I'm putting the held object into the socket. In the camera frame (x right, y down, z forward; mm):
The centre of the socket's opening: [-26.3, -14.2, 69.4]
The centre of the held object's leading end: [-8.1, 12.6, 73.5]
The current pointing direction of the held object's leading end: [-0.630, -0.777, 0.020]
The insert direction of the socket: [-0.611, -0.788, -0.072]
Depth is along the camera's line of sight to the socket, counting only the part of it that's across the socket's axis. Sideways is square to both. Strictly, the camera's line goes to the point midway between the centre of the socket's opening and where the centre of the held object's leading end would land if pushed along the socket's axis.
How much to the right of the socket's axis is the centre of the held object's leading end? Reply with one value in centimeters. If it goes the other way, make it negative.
-0.17

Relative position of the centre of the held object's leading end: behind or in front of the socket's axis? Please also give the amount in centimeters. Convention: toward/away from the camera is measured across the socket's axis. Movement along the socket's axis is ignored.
0.20 cm behind

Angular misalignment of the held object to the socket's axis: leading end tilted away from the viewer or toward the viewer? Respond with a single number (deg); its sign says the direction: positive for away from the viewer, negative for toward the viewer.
5
